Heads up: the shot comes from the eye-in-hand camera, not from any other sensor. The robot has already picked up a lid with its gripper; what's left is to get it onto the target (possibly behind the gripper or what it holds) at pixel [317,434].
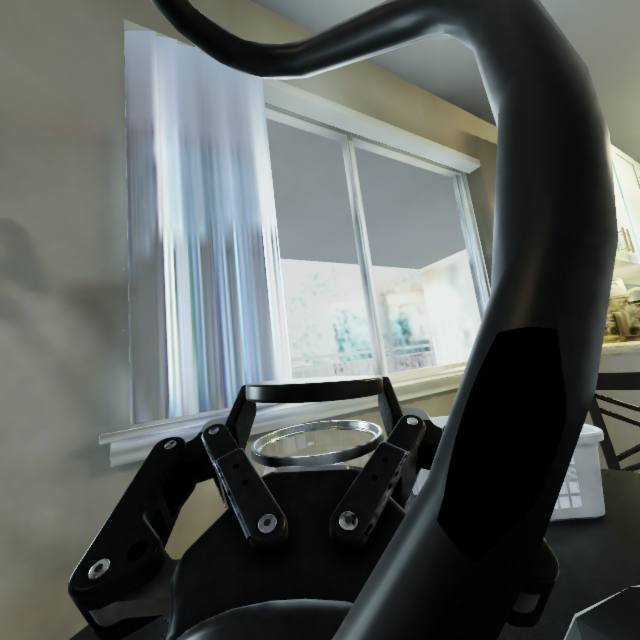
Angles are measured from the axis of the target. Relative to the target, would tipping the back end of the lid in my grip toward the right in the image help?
No
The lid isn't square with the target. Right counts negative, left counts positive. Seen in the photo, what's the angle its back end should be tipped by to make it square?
4°
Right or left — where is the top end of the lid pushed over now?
It is pushed over to the right.
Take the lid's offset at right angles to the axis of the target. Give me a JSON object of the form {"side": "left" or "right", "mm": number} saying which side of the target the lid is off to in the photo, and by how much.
{"side": "right", "mm": 1.7}
